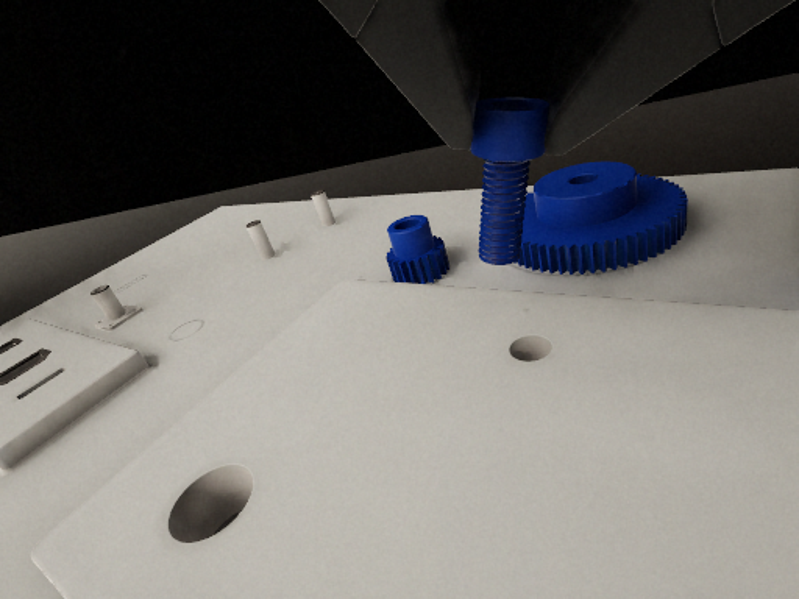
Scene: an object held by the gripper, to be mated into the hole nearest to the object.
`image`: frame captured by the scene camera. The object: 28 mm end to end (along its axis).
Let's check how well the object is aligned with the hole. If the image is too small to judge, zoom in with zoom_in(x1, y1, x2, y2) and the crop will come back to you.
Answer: zoom_in(300, 110, 620, 430)
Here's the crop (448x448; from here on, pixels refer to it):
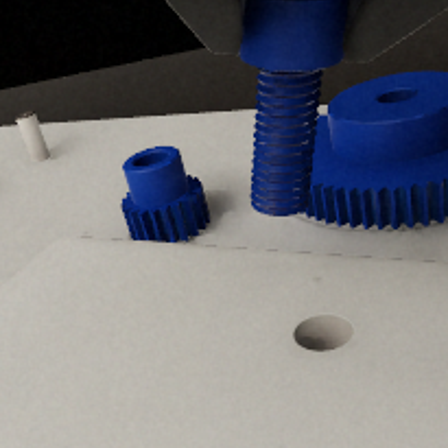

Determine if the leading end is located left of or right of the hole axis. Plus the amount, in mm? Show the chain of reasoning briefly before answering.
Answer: Leading end at (278,203), hole at (323,331)
Gap along the axis ≈ 23.9 mm
Pushed straight in, it lands at (303,334)
Its miss has a component of 19.6 px left
Scale that way ≈ 6.47 px/mm
Offset = 19.6 / 6.47 = 3.0 mm
So: left, 3.0 mm

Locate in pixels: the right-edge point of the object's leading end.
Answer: (308,203)

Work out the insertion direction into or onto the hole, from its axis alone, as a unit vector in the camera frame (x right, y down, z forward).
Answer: [0.27, 0.83, 0.48]

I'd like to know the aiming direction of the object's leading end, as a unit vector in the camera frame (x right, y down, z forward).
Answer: [0.04, 0.85, 0.53]

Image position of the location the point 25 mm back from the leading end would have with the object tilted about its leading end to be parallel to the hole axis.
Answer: (245,25)

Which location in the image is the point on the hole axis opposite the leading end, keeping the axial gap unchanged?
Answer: (300,199)
